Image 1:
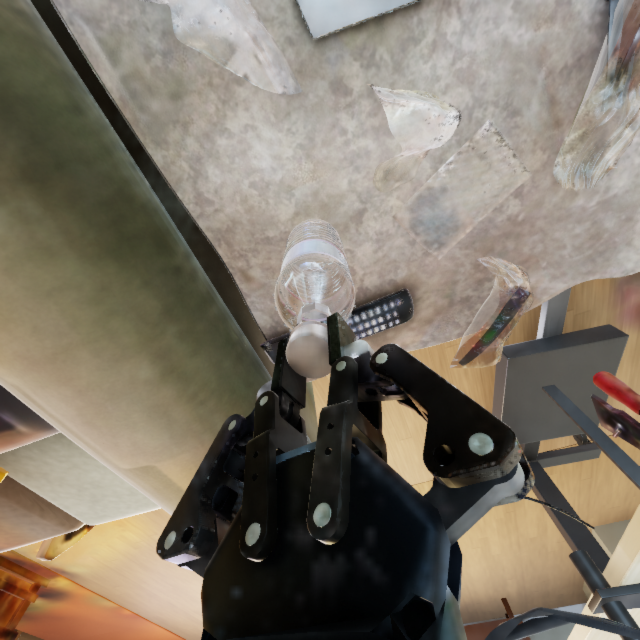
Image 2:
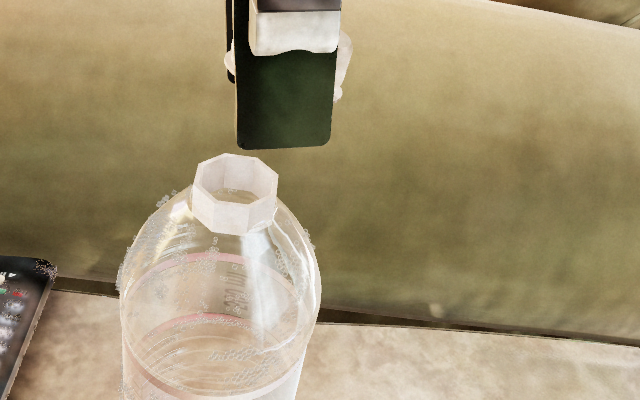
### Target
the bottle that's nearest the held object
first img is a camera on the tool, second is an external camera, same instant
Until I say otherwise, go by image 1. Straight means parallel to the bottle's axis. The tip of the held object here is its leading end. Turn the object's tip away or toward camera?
toward
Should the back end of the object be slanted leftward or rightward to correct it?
It should be slanted rightward.
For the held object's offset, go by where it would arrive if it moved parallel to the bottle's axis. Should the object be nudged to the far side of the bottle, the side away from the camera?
Yes
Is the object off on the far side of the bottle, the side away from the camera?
No
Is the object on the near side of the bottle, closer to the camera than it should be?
Yes
